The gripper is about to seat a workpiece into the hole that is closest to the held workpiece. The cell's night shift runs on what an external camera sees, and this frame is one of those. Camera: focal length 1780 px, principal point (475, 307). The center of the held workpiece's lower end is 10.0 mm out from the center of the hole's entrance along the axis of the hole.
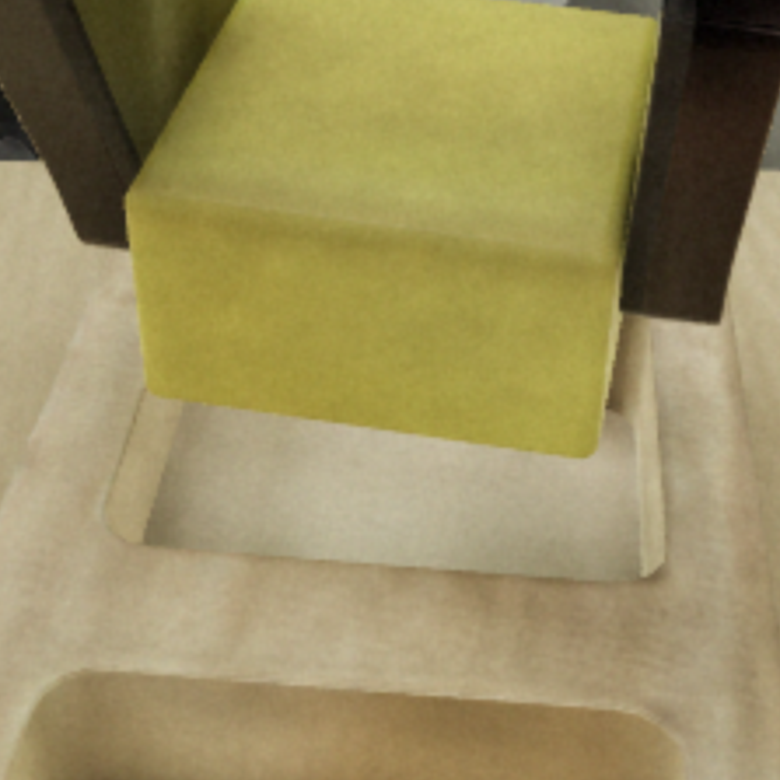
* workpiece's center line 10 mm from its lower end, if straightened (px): (417, 175)
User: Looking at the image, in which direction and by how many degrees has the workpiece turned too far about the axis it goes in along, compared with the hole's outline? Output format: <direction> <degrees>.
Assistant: clockwise 7
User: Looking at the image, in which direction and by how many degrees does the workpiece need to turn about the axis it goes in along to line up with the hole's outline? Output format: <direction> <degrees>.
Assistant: counterclockwise 7
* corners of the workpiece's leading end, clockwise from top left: (261, 154), (642, 204), (595, 469), (141, 402)
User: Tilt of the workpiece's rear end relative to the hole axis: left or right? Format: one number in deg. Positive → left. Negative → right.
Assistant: 2
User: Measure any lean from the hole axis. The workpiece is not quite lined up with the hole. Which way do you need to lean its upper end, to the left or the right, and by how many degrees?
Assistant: To the right, 2°
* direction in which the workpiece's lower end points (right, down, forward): [-0.03, 0.77, 0.63]
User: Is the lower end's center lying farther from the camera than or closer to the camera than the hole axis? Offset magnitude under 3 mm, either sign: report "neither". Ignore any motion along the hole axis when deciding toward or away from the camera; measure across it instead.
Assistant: neither
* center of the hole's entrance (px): (400, 403)
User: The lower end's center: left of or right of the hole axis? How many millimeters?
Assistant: 0.4 mm right
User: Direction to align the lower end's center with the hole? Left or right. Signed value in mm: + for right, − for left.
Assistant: -0.4
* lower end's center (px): (411, 295)
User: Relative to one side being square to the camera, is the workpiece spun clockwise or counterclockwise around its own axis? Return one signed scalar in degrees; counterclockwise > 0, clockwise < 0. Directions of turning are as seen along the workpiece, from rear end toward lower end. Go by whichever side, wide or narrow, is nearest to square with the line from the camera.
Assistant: -11
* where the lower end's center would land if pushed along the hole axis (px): (405, 407)
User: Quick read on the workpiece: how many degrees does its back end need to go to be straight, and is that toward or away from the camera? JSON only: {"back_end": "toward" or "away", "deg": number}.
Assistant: {"back_end": "away", "deg": 8}
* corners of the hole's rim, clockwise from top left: (189, 259), (649, 296), (669, 586), (83, 539)
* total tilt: 8°
